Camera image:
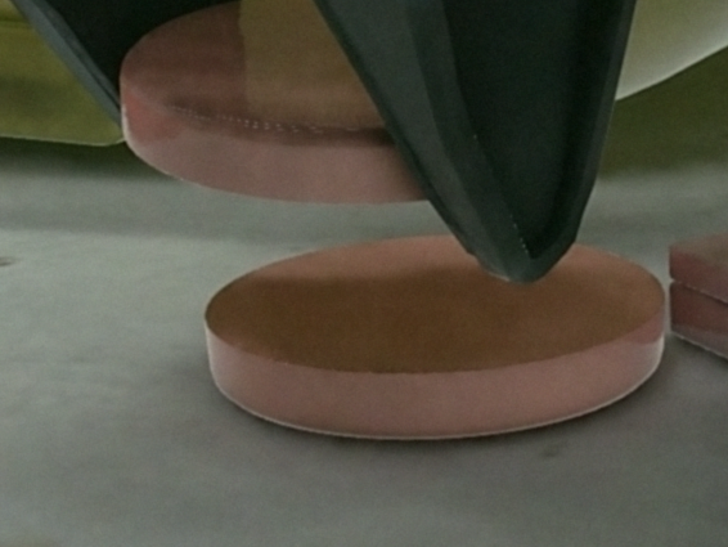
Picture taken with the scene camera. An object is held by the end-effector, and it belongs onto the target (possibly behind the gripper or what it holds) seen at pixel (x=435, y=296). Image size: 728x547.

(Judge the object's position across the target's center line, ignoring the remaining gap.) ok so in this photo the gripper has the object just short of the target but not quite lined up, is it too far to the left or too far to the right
too far to the left

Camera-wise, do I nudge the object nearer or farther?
farther

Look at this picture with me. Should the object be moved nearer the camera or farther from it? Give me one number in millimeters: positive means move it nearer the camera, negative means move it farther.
-7.0 mm

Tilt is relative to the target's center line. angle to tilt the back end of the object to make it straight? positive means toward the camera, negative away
-7°

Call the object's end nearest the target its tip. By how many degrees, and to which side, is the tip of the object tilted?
2° to the left

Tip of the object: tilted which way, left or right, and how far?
2° to the left
